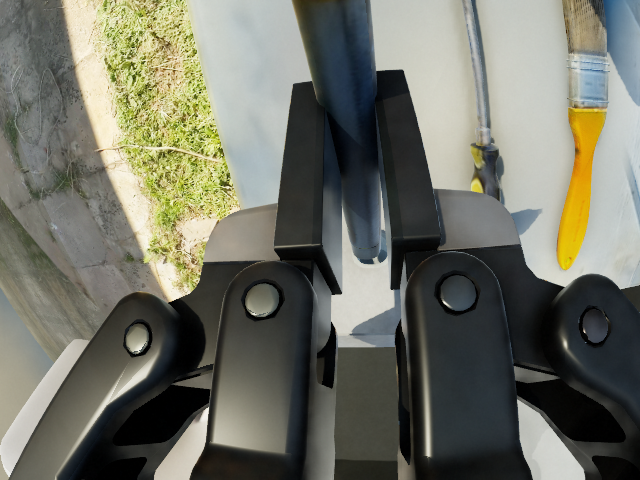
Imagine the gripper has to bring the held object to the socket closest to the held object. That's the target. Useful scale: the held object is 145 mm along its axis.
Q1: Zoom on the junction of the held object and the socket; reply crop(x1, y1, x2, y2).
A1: crop(310, 190, 410, 290)
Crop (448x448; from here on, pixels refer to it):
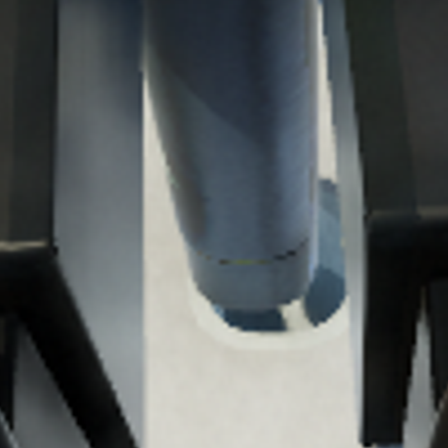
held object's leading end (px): [252, 255]
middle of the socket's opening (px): [277, 266]
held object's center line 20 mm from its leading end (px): [241, 147]
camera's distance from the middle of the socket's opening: 12.6 cm
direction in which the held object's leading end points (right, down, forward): [0.17, 0.41, 0.90]
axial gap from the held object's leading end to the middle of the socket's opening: 3.3 mm
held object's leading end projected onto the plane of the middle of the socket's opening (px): [256, 272]
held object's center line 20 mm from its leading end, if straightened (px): [223, 136]
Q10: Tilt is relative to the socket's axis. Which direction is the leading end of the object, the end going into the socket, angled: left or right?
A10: left
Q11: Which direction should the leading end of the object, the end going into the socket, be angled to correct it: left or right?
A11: right
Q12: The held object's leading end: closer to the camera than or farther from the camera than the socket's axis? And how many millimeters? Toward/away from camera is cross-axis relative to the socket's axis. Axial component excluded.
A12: 0.1 mm closer
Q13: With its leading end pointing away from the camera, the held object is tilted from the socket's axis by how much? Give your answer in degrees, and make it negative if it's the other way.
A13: 3.3
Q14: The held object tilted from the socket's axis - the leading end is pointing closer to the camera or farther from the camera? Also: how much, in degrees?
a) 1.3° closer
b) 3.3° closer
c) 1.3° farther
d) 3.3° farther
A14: d
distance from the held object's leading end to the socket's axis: 1.8 mm
